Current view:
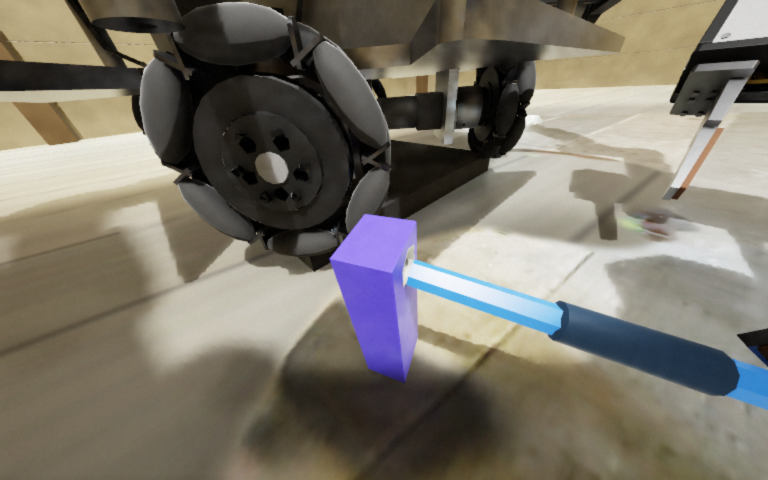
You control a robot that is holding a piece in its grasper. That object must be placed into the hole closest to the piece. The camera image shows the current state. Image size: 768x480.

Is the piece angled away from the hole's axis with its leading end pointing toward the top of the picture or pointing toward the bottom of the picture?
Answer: up
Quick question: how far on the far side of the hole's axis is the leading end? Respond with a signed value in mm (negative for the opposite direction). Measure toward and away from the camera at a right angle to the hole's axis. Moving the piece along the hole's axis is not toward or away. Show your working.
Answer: Leading end at [410, 272], hole at [408, 265]
Gap along the axis ≈ 1.4 mm
Pushed straight in, it lands at [406, 271]
Its miss has a component of 0.9 px nearer to the camera
Scale that way ≈ 0.64 px/mm
Offset = 0.9 / 0.64 = 1.4 mm
So: -1.4
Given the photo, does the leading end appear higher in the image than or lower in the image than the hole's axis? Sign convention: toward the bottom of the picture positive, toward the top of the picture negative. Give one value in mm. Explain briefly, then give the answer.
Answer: Leading end at [410, 272], hole at [408, 265]
Gap along the axis ≈ 1.4 mm
Pushed straight in, it lands at [406, 271]
Its miss has a component of 6.2 px toward the bottom of the picture
Scale that way ≈ 2.87 px/mm
Offset = 6.2 / 2.87 = 2.2 mm
So: 2.2
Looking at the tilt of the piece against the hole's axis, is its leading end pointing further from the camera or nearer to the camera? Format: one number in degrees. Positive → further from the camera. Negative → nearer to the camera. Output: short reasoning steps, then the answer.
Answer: Leading end at [410, 272]
50 mm back along its center line: [575, 326]
If it were straight, that would be at [590, 311]
The difference has a component of 10.3 px further from the camera
At about 1.89 px/mm, that's 10.3 / 1.89 = 5.4 mm
Its back end leans asin(5.4 / 50) = 6° that way, so its leading end points nearer to the camera
So: -6
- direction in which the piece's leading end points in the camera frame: [-0.93, -0.28, 0.25]
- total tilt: 9 degrees
